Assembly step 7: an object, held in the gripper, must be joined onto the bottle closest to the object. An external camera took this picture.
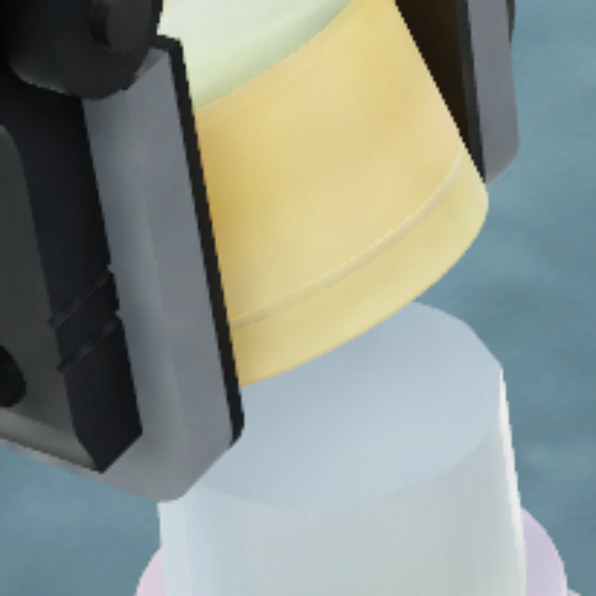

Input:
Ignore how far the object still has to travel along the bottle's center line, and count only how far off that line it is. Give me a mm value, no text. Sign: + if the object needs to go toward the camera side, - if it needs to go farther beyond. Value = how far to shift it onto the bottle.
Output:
1.7
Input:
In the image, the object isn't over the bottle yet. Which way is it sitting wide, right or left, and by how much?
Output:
Left, 1.4 mm
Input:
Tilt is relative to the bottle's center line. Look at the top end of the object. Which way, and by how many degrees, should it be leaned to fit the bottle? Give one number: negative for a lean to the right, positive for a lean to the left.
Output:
-18°
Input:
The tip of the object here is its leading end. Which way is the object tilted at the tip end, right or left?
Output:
Right
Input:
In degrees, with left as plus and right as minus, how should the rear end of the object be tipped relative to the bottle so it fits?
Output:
-18°
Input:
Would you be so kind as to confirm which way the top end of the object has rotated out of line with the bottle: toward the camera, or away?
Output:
Away
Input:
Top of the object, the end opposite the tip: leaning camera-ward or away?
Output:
Away
